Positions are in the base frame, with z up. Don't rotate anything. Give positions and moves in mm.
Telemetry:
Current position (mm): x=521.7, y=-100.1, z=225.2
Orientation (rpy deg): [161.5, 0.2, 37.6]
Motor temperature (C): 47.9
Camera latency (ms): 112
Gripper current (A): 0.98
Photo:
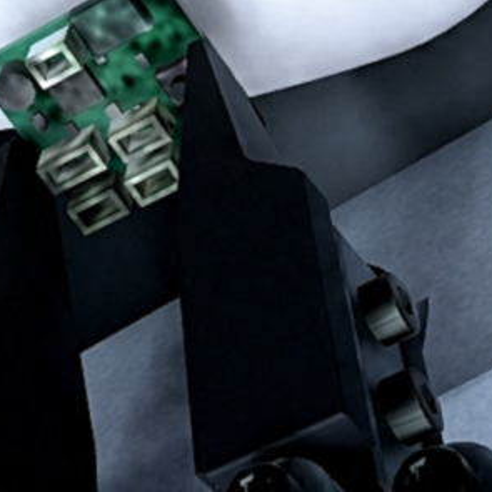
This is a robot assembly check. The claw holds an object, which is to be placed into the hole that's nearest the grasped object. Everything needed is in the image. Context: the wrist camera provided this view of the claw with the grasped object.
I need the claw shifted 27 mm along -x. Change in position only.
x=-27.0, y=0.0, z=0.0
